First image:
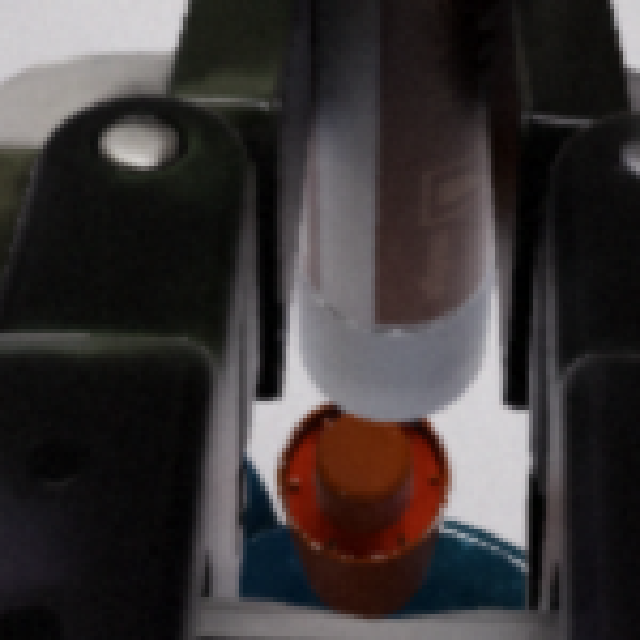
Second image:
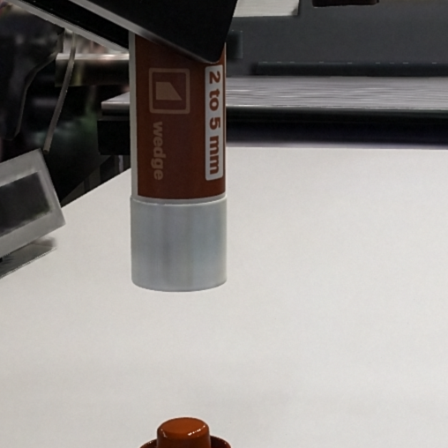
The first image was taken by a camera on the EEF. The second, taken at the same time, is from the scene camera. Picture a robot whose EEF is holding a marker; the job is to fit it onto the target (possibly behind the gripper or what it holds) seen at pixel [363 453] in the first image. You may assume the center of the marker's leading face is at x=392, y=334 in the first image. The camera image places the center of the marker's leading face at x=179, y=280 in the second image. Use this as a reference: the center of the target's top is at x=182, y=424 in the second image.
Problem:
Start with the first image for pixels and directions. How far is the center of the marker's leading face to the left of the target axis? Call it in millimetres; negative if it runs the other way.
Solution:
-3.1
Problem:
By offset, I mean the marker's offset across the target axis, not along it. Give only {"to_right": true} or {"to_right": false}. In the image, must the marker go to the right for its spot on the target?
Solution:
{"to_right": false}
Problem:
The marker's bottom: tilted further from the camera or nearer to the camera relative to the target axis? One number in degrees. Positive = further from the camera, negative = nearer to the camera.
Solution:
-2
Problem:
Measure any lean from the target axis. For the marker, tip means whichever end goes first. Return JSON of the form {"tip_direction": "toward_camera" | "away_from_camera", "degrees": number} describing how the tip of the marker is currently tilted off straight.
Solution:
{"tip_direction": "toward_camera", "degrees": 2}
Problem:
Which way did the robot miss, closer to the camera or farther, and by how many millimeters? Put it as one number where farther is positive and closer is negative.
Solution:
-2.1 mm
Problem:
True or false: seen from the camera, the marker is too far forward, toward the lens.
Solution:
True
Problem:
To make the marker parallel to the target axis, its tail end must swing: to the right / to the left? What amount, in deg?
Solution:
1° left
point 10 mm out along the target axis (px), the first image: x=362, y=411
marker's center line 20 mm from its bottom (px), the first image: x=396, y=220
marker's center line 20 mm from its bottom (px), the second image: x=178, y=176
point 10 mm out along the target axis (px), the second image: x=180, y=377
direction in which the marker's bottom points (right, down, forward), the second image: [-0.01, 0.97, 0.24]
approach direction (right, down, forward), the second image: [0.02, 0.97, 0.25]
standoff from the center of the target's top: 30.7 mm
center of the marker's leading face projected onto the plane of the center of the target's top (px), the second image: x=186, y=431
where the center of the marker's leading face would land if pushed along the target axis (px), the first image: x=392, y=472
